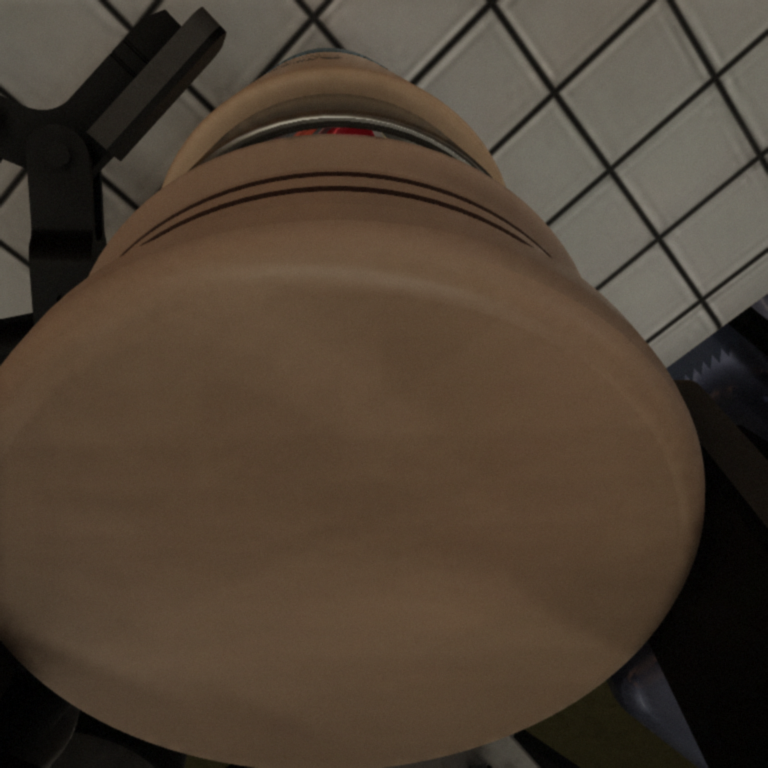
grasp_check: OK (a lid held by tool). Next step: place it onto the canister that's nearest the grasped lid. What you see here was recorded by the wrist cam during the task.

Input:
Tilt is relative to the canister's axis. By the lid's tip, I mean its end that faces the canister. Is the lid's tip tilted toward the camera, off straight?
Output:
Yes.
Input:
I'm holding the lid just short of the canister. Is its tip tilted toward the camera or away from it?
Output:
Toward the camera.
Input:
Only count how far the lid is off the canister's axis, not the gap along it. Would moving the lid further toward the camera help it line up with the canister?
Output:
Yes
